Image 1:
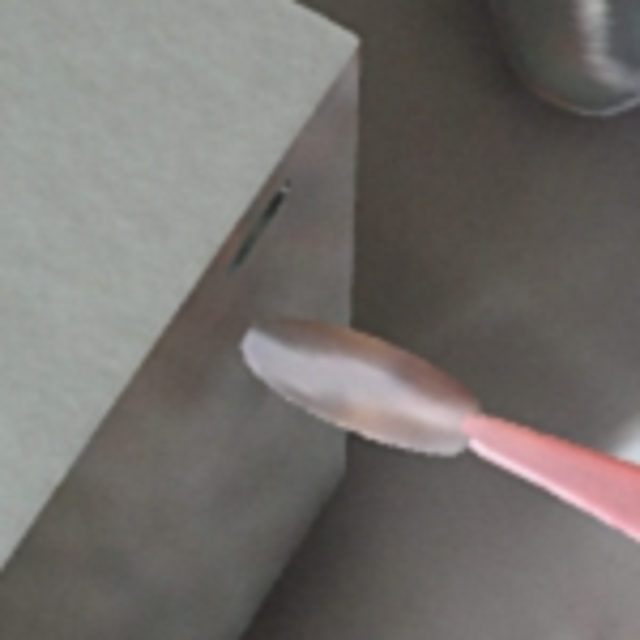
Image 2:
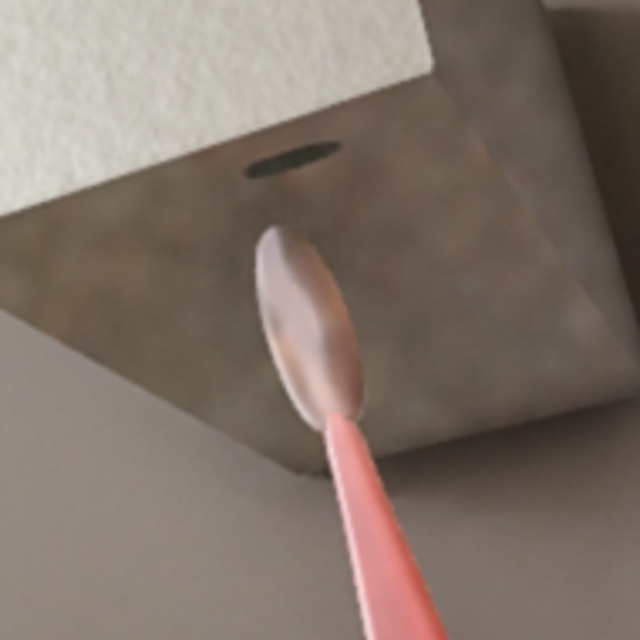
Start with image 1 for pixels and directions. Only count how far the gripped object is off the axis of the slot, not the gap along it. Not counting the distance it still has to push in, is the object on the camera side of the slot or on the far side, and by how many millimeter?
On the far side, 5.4 mm.
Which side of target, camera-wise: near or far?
Far.
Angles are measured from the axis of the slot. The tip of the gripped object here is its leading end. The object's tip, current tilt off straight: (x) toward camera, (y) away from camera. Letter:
x
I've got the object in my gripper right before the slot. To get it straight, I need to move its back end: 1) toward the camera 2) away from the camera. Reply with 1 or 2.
1
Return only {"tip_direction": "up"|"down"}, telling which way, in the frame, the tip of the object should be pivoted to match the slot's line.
{"tip_direction": "up"}
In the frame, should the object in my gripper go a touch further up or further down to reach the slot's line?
up
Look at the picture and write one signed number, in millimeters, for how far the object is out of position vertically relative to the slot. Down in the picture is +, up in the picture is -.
+6.5 mm
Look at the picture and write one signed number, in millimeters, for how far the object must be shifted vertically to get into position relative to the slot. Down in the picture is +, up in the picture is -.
-6.5 mm
